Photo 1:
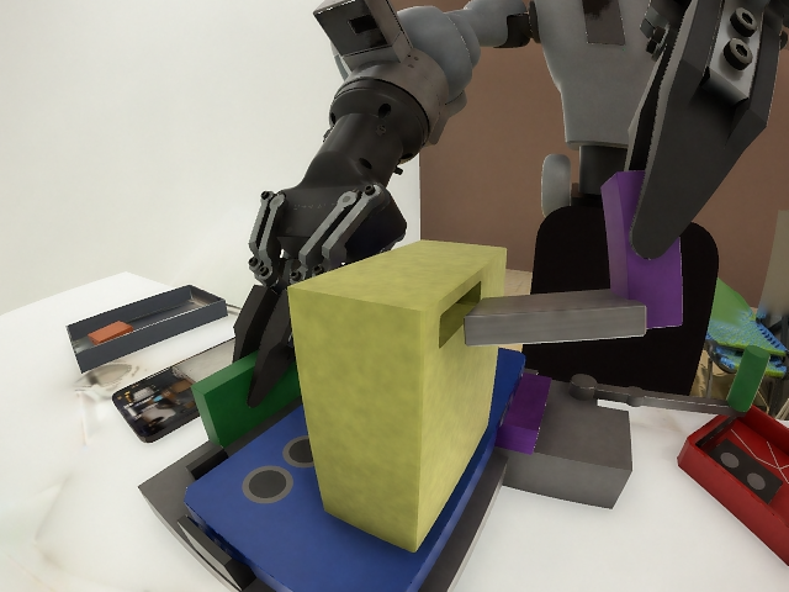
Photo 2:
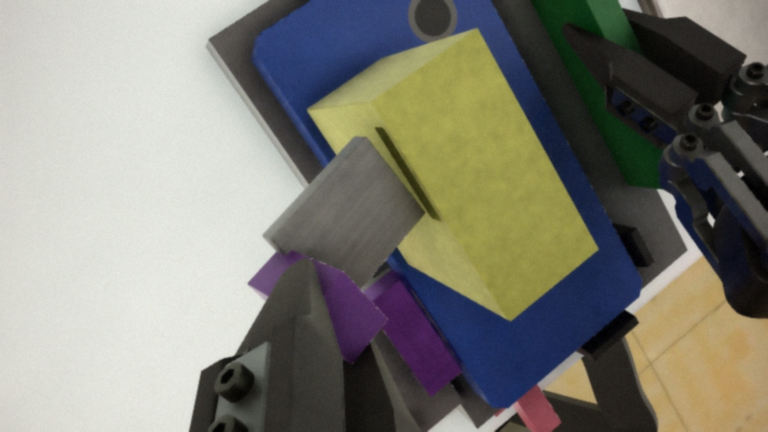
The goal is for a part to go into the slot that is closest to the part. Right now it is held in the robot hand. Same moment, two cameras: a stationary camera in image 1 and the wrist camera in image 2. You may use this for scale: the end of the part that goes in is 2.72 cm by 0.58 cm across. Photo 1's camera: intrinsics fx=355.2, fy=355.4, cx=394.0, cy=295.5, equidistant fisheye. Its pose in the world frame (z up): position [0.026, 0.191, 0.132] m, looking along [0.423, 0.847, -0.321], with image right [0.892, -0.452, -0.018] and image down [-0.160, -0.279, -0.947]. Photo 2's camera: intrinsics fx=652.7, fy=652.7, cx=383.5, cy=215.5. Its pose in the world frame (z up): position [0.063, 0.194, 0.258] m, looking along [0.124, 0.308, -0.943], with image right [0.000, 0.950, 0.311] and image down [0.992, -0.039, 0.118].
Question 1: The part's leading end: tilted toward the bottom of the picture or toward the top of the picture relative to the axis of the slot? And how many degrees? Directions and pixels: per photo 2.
Up, 12°
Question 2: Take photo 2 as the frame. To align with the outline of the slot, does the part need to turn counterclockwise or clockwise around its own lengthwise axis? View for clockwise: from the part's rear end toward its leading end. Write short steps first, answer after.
Across its leading end, its midline runs from (360, 134) to (420, 211)
Matched to the slot, that would run from (356, 135) to (425, 212)
So it's rolled about 10° clockwise
Answer: Counterclockwise
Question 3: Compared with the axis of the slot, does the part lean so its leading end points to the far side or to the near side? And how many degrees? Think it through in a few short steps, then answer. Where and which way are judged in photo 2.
If it were straight, the part would be seen about 77° from end-on
It's seen about 70° from end-on
Its rear end leans 77 - 70 = 7° to the near side, so its leading end points to the far side
Answer: Far side, 7°
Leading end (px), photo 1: (474, 318)
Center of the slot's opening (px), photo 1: (463, 310)
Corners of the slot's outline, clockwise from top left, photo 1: (439, 315), (481, 279), (479, 306), (438, 350)
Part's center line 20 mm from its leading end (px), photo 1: (565, 312)
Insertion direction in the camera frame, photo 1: [-0.87, -0.14, 0.47]
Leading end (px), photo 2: (391, 174)
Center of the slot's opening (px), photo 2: (408, 174)
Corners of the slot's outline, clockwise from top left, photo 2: (373, 127), (383, 127), (442, 222), (431, 218)
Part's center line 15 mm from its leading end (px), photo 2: (353, 217)
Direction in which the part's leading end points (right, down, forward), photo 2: [0.63, -0.72, 0.29]
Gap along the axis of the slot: 3.4 mm
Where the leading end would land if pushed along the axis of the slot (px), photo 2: (402, 166)
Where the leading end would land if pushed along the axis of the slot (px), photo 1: (459, 315)
